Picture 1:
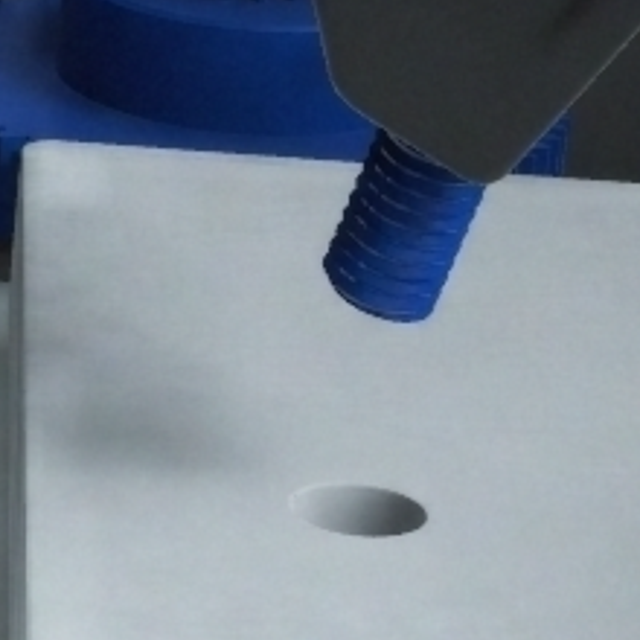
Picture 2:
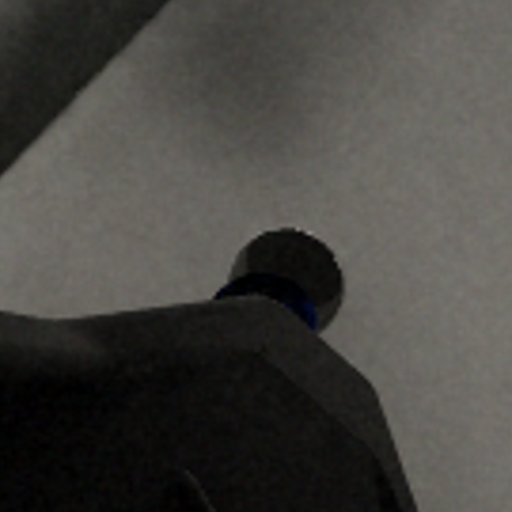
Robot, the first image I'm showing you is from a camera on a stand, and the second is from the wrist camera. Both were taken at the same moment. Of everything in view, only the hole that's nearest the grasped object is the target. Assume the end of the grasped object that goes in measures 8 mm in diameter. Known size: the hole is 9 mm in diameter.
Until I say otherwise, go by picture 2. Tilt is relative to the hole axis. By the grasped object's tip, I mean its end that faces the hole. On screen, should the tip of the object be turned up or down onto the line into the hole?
down
